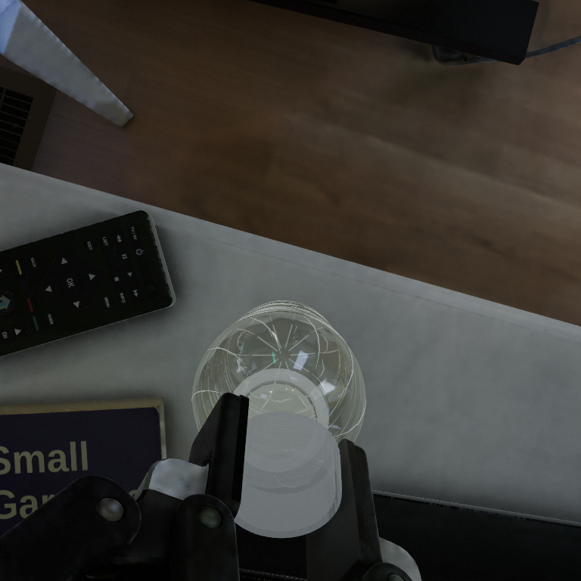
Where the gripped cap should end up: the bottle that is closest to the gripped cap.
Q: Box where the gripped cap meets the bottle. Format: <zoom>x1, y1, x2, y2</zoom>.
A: <zoom>200, 350, 390, 540</zoom>
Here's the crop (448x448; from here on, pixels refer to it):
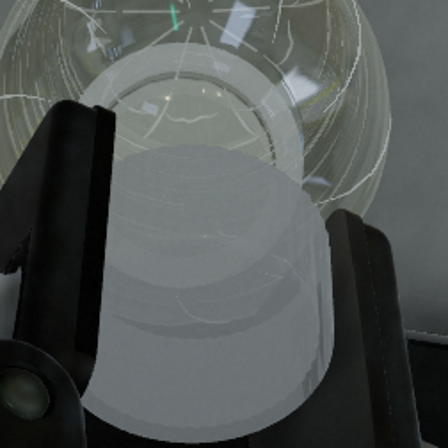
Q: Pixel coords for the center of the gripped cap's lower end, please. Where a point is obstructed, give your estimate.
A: x=192, y=251
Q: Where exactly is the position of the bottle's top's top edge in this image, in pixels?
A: x=179, y=91
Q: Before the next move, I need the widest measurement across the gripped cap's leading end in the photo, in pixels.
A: 275 px
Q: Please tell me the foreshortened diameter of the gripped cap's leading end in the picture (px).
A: 207 px
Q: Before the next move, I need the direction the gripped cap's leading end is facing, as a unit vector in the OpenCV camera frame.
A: [0.01, -0.48, 0.88]
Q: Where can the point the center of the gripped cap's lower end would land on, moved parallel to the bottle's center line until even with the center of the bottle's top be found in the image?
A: x=195, y=196
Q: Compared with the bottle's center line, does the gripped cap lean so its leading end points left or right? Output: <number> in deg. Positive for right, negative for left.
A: 0
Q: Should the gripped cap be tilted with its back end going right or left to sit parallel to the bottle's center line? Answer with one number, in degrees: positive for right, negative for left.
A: 0
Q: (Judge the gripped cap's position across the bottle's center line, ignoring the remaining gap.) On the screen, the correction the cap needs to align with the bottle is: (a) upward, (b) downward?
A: (a) upward
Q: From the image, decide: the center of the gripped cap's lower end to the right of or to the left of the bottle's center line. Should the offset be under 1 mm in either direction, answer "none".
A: Right
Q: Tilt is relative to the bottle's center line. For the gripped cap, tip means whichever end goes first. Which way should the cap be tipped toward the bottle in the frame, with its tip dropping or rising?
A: dropping
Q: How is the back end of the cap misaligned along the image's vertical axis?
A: Tilted down
